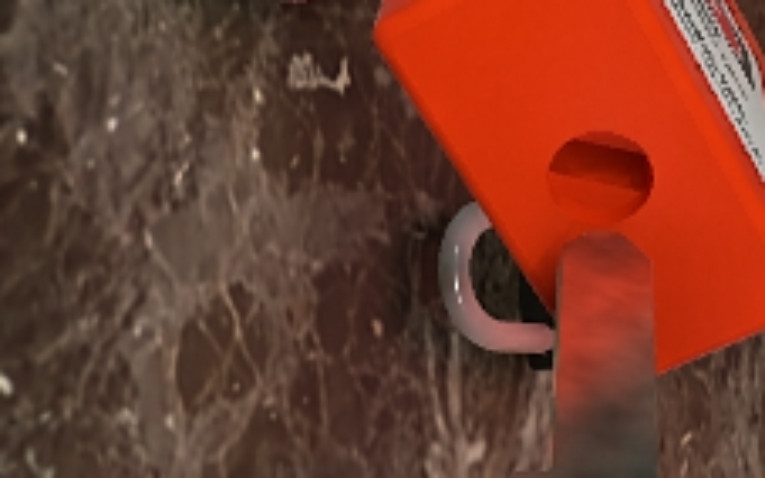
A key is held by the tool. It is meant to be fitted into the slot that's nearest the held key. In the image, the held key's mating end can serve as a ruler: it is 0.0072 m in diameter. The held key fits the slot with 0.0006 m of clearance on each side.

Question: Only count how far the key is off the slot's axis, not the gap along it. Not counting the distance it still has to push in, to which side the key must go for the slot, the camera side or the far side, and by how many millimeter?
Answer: To the camera side, 5 mm.

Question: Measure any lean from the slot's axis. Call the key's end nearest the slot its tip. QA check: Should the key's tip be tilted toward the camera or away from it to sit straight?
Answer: The tip should be tilted 4° away from the camera.

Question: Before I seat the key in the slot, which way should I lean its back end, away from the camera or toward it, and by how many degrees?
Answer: Toward the camera, by 4 degrees.

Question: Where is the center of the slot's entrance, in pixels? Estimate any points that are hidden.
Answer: [600, 178]

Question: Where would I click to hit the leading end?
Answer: [605, 241]

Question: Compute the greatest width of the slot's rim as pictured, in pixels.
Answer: 107

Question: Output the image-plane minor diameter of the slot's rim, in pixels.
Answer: 93

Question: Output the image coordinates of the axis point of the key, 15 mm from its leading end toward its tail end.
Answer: [604, 359]

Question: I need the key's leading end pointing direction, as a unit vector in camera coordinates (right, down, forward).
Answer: [0.09, -0.58, 0.81]

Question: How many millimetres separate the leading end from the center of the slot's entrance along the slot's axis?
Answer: 2 mm

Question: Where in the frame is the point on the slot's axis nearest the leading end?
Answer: [600, 188]

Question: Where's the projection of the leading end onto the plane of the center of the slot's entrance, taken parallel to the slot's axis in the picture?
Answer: [605, 231]

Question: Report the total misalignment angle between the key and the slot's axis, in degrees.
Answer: 4
